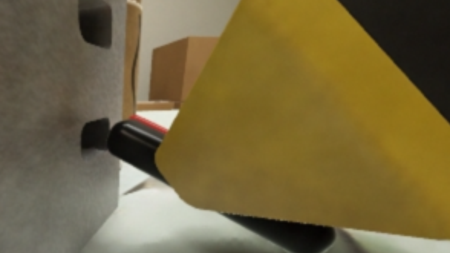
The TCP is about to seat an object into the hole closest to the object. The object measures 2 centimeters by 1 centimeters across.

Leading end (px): (117,129)
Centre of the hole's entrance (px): (96,138)
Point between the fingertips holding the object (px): (172,175)
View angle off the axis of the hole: 66 deg
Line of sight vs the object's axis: 76 deg
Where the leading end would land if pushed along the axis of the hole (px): (100,128)
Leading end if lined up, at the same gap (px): (113,139)

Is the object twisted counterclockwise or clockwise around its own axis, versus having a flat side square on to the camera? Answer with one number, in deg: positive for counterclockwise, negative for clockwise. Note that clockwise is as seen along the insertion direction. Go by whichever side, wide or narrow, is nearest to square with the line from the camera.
15

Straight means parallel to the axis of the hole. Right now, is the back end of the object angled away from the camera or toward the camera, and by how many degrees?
Away from the camera, 4 degrees

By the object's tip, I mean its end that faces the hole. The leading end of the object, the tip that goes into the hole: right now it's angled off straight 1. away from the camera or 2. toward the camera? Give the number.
2

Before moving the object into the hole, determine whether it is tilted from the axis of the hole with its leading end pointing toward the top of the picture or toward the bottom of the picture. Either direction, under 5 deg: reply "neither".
Up

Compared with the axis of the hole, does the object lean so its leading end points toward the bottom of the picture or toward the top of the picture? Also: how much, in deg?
Up, 23 deg

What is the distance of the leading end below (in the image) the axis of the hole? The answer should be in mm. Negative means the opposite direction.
-2.9

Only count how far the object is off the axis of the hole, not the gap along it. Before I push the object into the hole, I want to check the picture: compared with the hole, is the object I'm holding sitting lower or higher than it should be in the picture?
higher

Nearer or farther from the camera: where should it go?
nearer

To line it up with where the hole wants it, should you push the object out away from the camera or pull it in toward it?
Pull in
